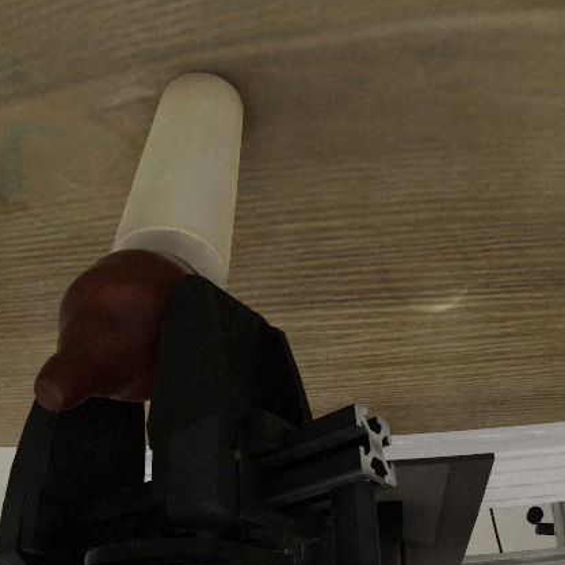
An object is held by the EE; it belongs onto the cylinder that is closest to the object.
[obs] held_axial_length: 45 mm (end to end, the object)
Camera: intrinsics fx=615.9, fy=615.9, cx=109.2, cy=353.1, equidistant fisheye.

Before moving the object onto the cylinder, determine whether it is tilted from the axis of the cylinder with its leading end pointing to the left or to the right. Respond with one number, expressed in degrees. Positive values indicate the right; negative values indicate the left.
22

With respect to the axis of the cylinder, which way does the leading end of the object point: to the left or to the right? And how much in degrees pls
Right, 22°

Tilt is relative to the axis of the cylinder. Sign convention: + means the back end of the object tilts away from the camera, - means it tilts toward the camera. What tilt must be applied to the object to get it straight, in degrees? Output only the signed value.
+16

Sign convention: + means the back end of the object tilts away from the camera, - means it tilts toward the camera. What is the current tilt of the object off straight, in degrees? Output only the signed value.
-16
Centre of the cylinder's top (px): [166, 276]
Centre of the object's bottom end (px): [163, 302]
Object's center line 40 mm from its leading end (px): [63, 382]
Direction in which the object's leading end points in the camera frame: [0.53, -0.44, 0.73]
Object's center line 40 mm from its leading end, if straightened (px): [131, 447]
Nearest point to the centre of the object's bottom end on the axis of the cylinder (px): [161, 300]
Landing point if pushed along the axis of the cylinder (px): [168, 278]
